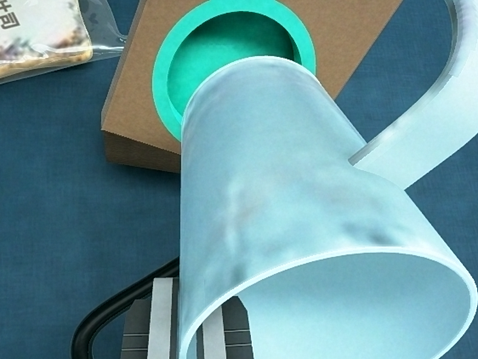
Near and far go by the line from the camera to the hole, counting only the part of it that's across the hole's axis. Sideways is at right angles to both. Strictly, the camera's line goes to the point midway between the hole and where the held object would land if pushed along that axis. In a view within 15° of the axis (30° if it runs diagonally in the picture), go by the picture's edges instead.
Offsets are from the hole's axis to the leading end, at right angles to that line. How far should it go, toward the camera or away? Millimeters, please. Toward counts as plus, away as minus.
+3.7 mm
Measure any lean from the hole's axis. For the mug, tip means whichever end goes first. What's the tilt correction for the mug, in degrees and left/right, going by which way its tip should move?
4° left
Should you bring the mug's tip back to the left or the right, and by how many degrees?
The left, 4°
